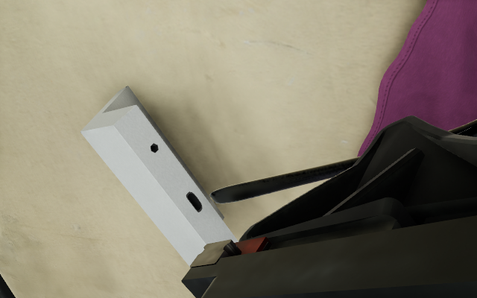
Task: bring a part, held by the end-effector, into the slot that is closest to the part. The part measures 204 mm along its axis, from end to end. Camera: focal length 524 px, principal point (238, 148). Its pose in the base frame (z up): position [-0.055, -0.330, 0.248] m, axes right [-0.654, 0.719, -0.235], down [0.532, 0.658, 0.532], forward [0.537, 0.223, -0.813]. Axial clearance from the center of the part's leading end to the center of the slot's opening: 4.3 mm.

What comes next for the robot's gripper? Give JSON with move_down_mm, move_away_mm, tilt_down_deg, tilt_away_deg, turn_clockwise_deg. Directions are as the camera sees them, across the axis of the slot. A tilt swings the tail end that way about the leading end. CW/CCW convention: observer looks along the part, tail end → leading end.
{"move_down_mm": 1.9, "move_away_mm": -7.2, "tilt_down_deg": 9, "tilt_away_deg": 2, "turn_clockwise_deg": 0}
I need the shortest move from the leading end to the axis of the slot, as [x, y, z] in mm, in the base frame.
[1.9, -4.4, 5.7]
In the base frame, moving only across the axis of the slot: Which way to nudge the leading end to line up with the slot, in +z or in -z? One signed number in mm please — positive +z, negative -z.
6
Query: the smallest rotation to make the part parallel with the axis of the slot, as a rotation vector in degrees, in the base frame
[-2, 6, -7]
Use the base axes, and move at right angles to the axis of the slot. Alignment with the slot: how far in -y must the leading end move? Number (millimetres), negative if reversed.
4
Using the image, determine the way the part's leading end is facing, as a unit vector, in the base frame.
[0.92, -0.11, -0.38]
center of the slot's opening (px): (194, 201)
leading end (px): (212, 198)
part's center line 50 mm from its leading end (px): (277, 181)
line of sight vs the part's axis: 34°
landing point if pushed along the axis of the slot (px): (207, 198)
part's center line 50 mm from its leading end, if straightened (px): (280, 201)
